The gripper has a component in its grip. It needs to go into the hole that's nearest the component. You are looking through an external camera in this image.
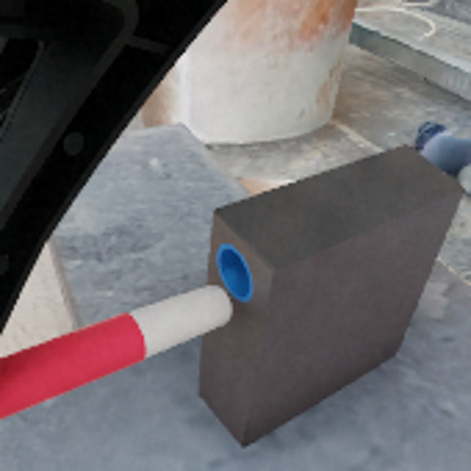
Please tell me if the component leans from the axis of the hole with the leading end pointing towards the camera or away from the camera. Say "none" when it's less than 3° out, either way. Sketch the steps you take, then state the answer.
If it were straight, the component would be seen about 64° from end-on
It's seen about 56° from end-on
Its tail end leans 64 - 56 = 8° towards the camera, so its leading end points away from the camera
Answer: Away
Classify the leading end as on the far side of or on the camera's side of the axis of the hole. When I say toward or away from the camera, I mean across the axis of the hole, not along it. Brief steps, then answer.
Leading end at (221, 303), hole at (234, 272)
Gap along the axis ≈ 3.2 mm
Pushed straight in, it lands at (234, 297)
Its miss has a component of 9.4 px away from the camera
Scale that way ≈ 2.39 px/mm
Offset = 9.4 / 2.39 = 3.9 mm
Answer: Far side
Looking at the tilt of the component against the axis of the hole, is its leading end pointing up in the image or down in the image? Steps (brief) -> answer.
Leading end at (221, 303)
30 mm back along its center line: (84, 355)
If it were straight, that would be at (82, 367)
The difference has a component of 10.0 px up in the image
At about 5.92 px/mm, that's 10.0 / 5.92 = 1.7 mm
Its tail end leans asin(1.7 / 30) = 3° that way, so its leading end points down in the image
Answer: Down
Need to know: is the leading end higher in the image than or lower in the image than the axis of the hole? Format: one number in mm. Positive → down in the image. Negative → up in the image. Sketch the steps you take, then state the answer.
Leading end at (221, 303), hole at (234, 272)
Gap along the axis ≈ 3.2 mm
Pushed straight in, it lands at (234, 297)
Its miss has a component of 22.2 px down in the image
Scale that way ≈ 5.23 px/mm
Offset = 22.2 / 5.23 = 4.2 mm
Answer: +4.2
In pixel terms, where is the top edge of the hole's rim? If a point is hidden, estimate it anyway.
(224, 249)
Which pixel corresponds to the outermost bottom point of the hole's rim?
(244, 296)
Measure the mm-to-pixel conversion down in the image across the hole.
5.3
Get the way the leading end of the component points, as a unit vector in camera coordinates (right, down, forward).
[0.61, -0.26, 0.75]
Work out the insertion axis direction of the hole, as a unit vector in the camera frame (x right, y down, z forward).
[0.68, -0.35, 0.65]
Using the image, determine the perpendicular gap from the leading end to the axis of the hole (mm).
5.8
